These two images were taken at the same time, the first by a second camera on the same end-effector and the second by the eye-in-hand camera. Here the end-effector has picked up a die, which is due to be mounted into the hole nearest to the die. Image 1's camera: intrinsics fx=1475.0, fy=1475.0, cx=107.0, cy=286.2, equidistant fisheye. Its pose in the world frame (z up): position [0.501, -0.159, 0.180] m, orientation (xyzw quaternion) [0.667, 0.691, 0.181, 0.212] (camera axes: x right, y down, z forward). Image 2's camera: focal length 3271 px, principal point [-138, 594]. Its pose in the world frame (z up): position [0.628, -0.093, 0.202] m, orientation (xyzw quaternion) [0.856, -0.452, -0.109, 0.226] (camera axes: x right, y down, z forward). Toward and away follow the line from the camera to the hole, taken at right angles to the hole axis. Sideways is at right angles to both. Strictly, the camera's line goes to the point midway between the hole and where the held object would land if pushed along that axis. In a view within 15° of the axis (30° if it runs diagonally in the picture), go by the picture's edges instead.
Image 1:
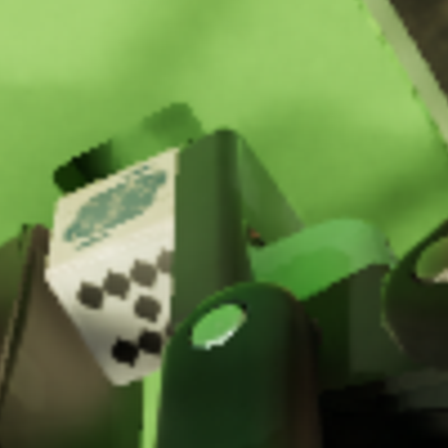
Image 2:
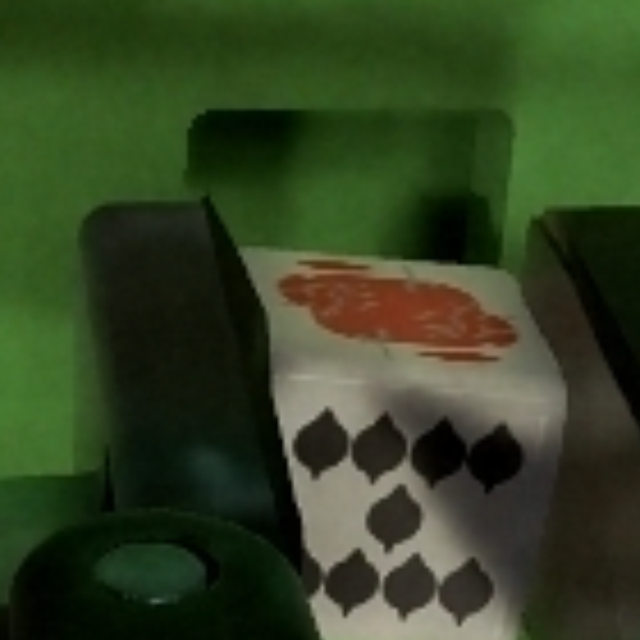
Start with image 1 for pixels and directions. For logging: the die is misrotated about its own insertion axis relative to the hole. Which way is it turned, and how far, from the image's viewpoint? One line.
clockwise 5.6 degrees
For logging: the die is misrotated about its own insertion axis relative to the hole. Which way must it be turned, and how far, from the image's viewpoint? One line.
counterclockwise 5.6 degrees
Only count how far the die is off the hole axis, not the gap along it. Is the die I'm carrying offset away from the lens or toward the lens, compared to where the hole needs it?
It's offset toward the lens.
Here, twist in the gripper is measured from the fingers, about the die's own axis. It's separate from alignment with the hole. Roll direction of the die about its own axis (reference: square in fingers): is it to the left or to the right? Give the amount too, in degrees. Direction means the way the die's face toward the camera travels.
right, 5.0 degrees
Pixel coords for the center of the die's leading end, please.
[151, 226]
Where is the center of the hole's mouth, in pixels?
[156, 196]
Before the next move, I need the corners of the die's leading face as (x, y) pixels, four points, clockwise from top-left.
[52, 197], [185, 138], [249, 254], [120, 308]
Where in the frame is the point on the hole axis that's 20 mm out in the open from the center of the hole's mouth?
[151, 288]
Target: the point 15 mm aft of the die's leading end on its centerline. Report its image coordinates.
[148, 302]
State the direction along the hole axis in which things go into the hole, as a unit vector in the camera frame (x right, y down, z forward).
[0.05, -0.53, 0.84]
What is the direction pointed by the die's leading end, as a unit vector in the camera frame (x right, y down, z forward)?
[0.05, -0.54, 0.84]
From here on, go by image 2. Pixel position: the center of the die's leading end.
[344, 385]
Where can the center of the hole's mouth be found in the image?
[339, 260]
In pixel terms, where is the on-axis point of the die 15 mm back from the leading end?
[388, 510]
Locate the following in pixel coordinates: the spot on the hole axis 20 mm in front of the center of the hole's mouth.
[395, 414]
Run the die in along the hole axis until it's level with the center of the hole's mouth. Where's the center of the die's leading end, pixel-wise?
[315, 298]
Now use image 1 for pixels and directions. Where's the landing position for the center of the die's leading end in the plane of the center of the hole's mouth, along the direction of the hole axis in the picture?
[154, 176]
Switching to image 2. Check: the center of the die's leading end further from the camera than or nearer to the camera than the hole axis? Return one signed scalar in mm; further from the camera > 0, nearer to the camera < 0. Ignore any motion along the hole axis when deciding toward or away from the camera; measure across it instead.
+2
